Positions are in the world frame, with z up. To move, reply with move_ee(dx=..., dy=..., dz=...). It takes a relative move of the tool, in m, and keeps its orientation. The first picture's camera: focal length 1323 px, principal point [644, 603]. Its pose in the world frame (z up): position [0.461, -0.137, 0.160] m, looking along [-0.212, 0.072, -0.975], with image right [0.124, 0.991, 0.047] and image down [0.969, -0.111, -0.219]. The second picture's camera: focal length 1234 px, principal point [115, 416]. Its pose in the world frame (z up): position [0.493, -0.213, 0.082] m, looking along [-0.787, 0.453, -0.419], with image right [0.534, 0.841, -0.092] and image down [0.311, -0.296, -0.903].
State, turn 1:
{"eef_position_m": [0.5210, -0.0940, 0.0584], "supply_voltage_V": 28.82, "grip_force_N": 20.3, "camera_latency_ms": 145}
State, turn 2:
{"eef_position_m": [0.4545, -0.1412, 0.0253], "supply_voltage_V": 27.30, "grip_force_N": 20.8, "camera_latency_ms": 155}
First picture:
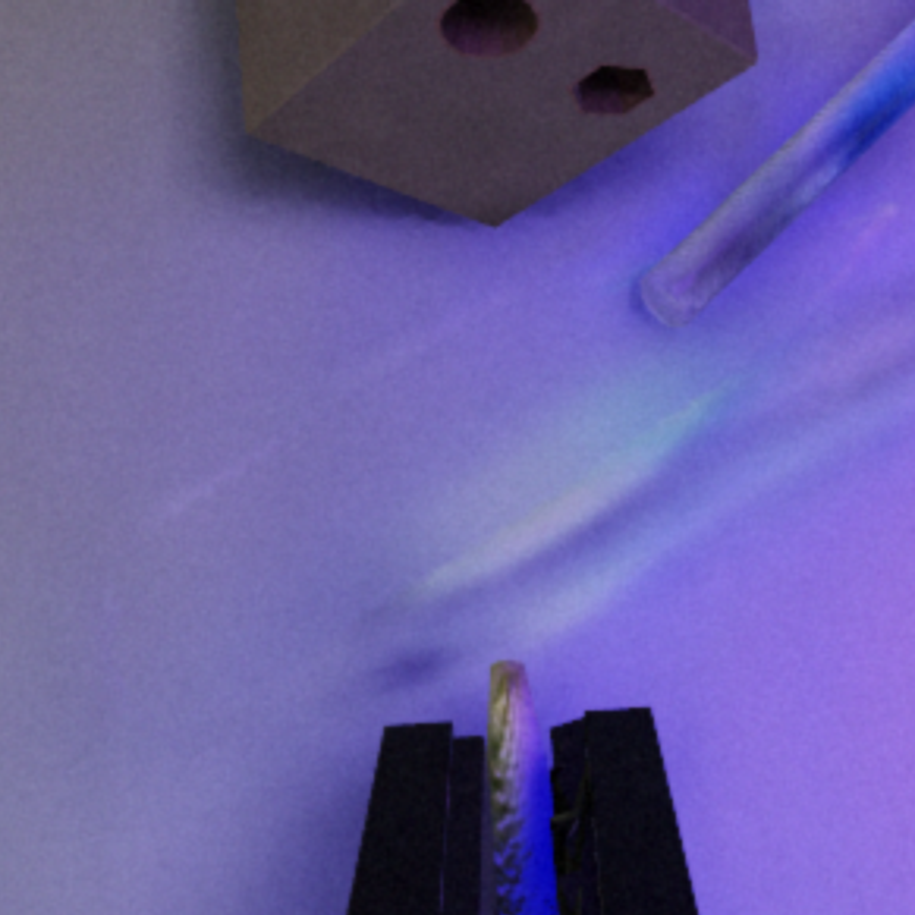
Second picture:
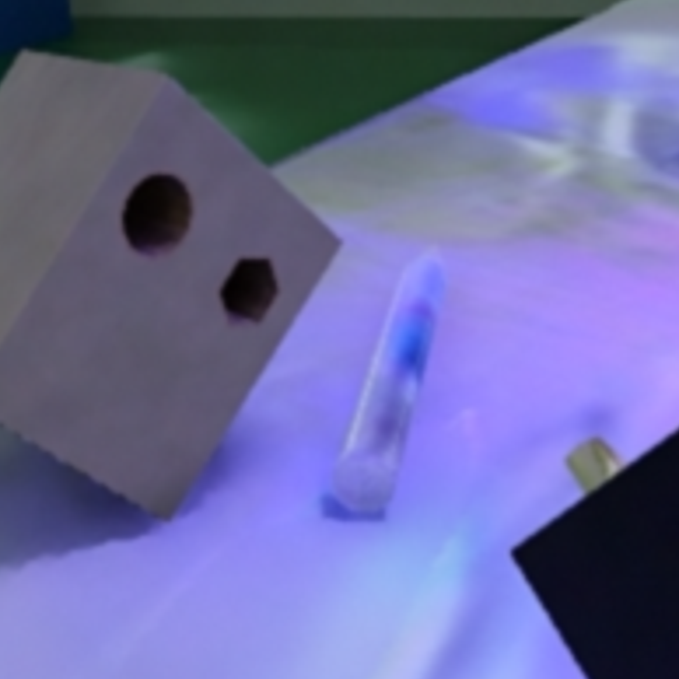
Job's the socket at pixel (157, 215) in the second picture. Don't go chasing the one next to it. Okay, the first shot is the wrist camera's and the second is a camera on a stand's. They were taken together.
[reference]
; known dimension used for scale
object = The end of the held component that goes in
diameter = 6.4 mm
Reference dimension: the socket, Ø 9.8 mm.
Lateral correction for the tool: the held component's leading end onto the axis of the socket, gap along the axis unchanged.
move_ee(dx=0.0000, dy=0.0051, dz=0.0048)
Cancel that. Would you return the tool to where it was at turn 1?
move_ee(dx=0.0665, dy=0.0472, dz=0.0331)
